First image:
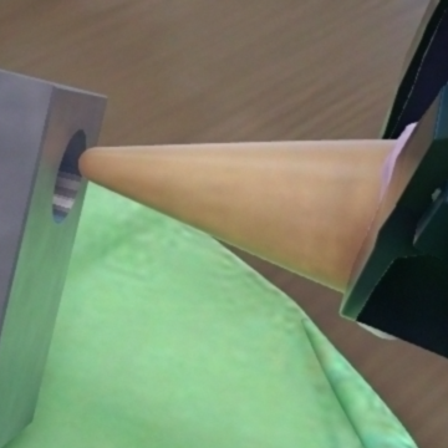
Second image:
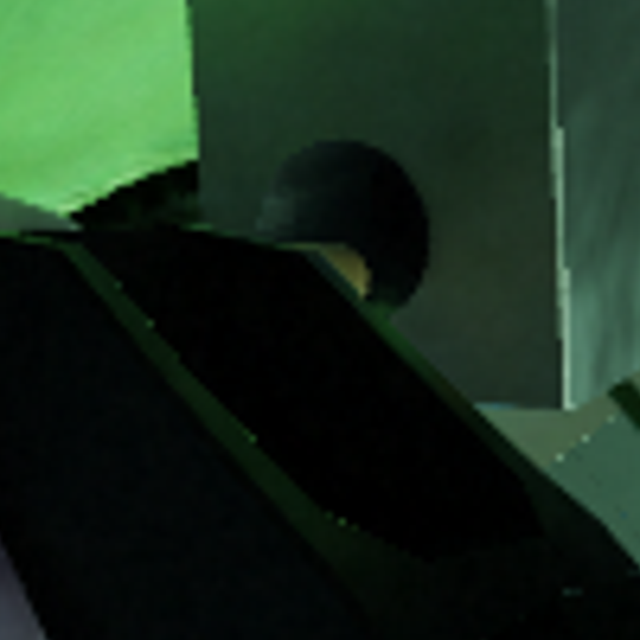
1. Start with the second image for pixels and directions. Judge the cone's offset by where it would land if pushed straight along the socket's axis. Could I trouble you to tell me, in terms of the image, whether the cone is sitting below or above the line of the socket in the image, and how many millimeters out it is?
Below, 4 mm
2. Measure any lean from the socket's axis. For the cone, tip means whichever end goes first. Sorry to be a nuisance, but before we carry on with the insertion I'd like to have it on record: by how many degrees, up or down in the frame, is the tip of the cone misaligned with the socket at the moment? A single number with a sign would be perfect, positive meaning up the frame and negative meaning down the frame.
+3°
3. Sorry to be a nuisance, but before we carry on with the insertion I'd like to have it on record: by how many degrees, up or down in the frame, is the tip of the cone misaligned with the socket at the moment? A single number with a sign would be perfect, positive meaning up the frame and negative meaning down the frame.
+3°
